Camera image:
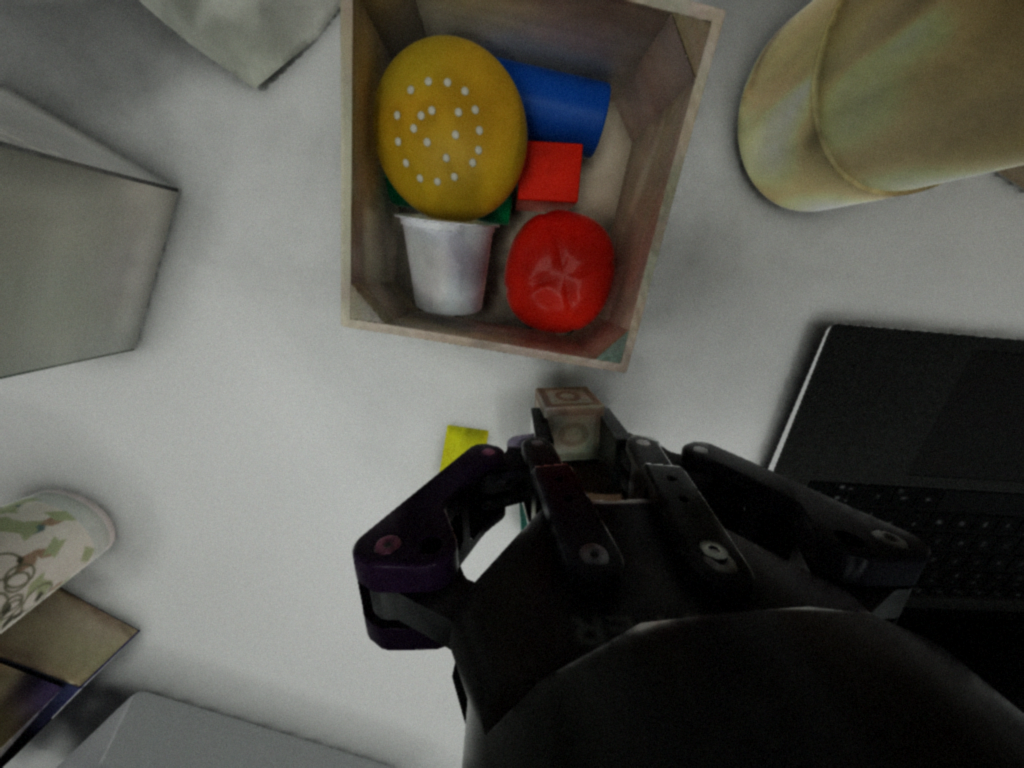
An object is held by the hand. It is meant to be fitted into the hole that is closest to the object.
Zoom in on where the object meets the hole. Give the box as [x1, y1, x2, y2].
[470, 320, 660, 510]
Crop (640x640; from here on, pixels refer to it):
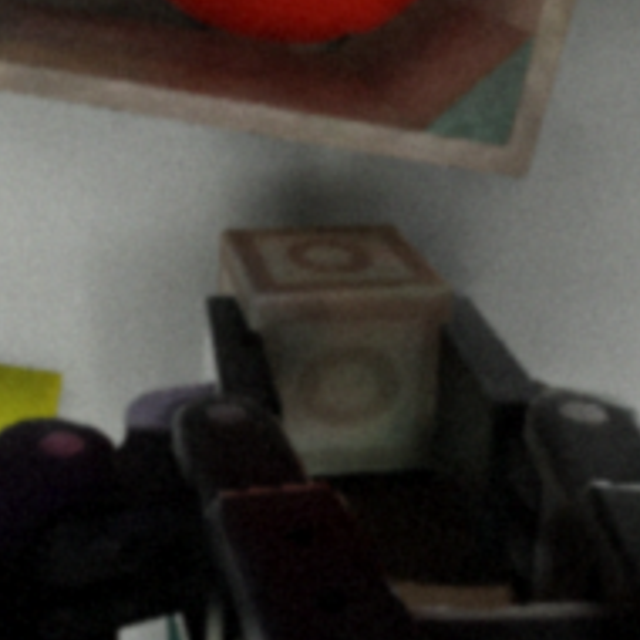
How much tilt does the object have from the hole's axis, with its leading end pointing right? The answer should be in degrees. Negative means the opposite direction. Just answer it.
0
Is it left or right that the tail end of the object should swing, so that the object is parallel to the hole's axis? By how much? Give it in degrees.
0°
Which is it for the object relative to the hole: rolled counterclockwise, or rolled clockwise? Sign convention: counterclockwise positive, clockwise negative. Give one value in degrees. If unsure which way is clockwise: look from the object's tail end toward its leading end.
5
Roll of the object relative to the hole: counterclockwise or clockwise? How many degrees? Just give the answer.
5° counterclockwise
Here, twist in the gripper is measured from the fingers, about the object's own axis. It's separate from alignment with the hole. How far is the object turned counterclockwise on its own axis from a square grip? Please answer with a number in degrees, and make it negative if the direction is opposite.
5
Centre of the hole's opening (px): (412, 442)
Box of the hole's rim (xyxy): [304, 397, 539, 496]
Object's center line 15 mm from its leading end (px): (324, 340)
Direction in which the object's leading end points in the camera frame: [0.01, 0.95, 0.32]
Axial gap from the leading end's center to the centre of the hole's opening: 2 mm
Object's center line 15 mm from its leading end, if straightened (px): (325, 340)
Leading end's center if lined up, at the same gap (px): (413, 429)
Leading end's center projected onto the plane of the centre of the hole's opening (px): (319, 439)
